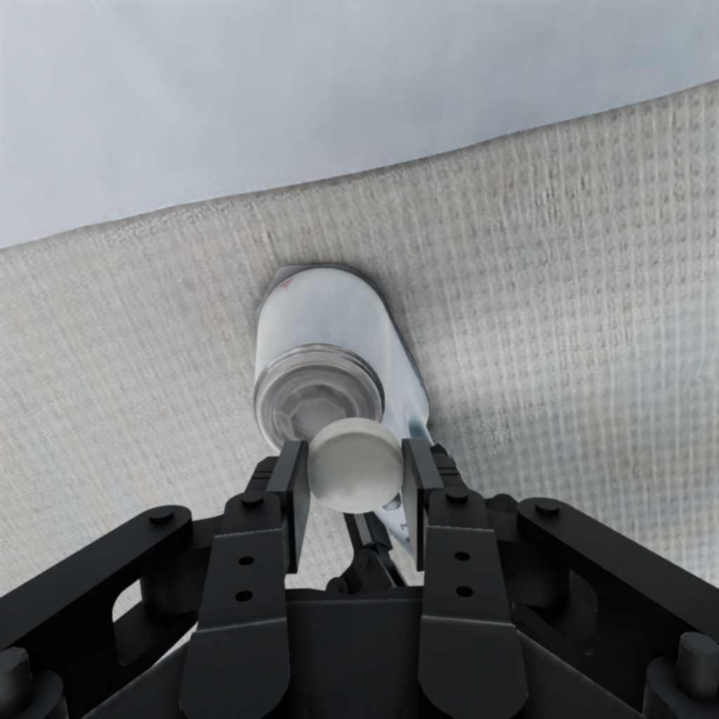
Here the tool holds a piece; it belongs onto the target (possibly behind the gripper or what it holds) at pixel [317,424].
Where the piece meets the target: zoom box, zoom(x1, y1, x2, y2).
zoom(180, 240, 460, 520)
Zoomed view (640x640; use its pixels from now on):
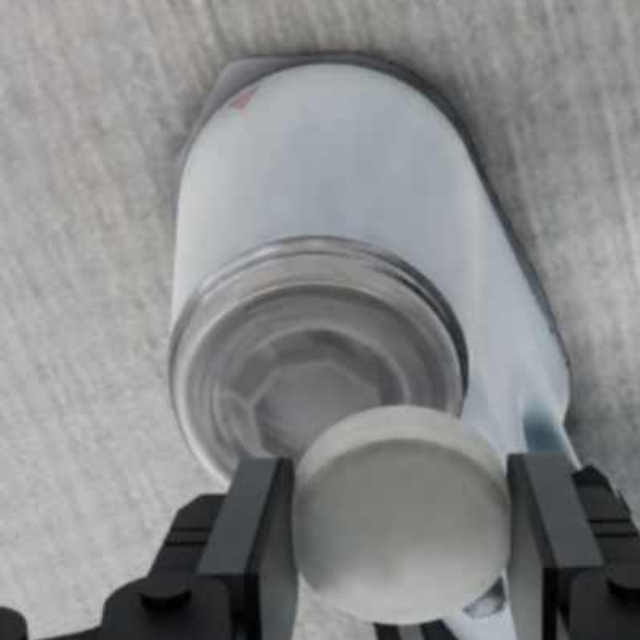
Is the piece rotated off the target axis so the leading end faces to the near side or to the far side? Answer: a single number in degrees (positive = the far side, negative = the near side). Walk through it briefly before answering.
If it were straight, the piece would be seen about 35° from end-on
It's seen about 35° from end-on
Its rear end leans 35 - 35 = 0°
=> 0
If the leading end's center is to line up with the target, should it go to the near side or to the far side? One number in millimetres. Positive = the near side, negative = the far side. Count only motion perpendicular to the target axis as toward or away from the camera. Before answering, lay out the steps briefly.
Leading end at (400, 500), target at (314, 421)
Gap along the axis ≈ 41.1 mm
Pushed straight on, it lands at (396, 359)
Its miss has a component of 64.0 px to the near side
Scale that way ≈ 5.05 px/mm
Offset = 64.0 / 5.05 = 12.7 mm
=> -12.7
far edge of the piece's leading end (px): (396, 588)
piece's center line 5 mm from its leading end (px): (401, 521)
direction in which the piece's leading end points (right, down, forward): [-0.02, -0.40, 0.92]
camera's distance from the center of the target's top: 20.7 cm
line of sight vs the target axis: 31°
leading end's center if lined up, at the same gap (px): (300, 571)
